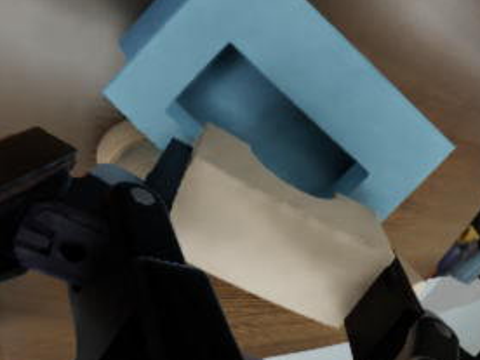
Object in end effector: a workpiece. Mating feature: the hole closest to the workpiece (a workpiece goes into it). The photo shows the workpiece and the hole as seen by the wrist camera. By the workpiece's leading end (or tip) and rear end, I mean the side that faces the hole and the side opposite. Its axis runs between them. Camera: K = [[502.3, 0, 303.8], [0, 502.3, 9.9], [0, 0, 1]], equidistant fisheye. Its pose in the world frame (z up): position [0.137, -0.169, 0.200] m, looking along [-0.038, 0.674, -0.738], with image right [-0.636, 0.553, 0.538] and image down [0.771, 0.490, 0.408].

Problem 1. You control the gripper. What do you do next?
Swing the workpiece's rear end 4° nearer to the camera, pivoting on its leading end. Twist it 13° clockwise, as seen from its rear end. Shift the workpiece 19.2 mm nearer to the camera. Then push it straight in.

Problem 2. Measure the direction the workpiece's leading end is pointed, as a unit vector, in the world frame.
[-0.05, 0.59, -0.80]

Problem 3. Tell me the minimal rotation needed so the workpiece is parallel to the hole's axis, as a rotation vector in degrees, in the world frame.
[2, -2, -2]

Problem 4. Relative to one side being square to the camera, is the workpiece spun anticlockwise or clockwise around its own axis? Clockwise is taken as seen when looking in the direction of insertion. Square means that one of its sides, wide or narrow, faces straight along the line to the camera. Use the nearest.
clockwise

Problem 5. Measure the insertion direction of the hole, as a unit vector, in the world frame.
[0.00, 0.63, -0.78]
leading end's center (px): (270, 205)
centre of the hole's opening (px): (268, 144)
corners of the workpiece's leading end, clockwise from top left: (207, 119), (375, 210), (326, 276), (163, 194)
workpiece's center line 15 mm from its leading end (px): (270, 227)
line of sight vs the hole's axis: 16°
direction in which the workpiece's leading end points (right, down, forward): [-0.07, -0.07, 0.99]
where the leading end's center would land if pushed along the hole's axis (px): (270, 200)
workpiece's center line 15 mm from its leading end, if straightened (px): (270, 224)
